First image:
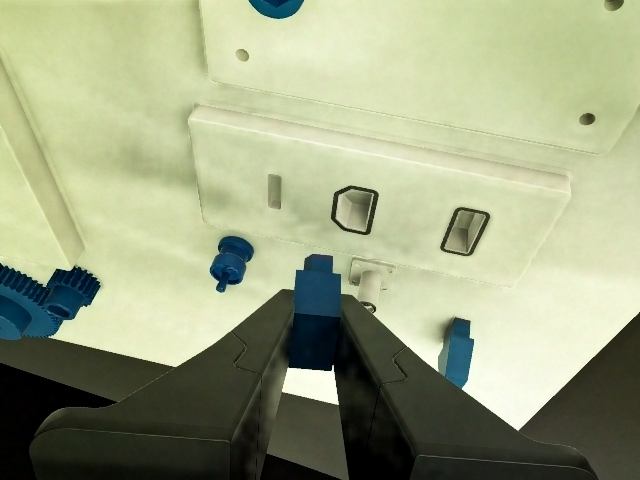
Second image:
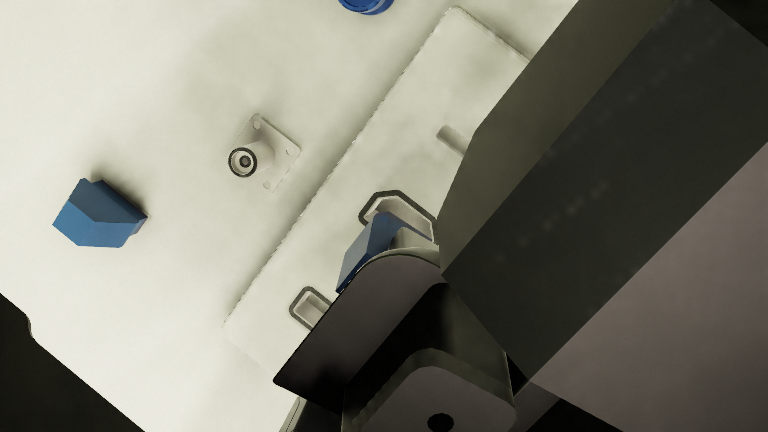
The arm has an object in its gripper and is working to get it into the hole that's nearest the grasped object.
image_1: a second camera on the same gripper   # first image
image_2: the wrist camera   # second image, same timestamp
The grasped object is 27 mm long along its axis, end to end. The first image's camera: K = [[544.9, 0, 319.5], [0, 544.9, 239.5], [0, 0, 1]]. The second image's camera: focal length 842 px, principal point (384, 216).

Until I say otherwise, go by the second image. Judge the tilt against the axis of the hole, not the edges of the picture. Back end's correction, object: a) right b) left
b
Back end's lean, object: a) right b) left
a
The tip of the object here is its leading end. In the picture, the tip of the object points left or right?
left
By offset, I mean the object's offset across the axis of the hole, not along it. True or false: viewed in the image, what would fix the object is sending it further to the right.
False
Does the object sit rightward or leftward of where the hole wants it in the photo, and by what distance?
Rightward, 6 mm
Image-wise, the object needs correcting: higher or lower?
Lower
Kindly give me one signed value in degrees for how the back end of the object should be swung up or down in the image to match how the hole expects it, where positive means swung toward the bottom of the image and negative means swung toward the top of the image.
-16°
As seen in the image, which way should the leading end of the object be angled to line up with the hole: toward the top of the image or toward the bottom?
bottom
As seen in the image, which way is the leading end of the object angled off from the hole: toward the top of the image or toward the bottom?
top
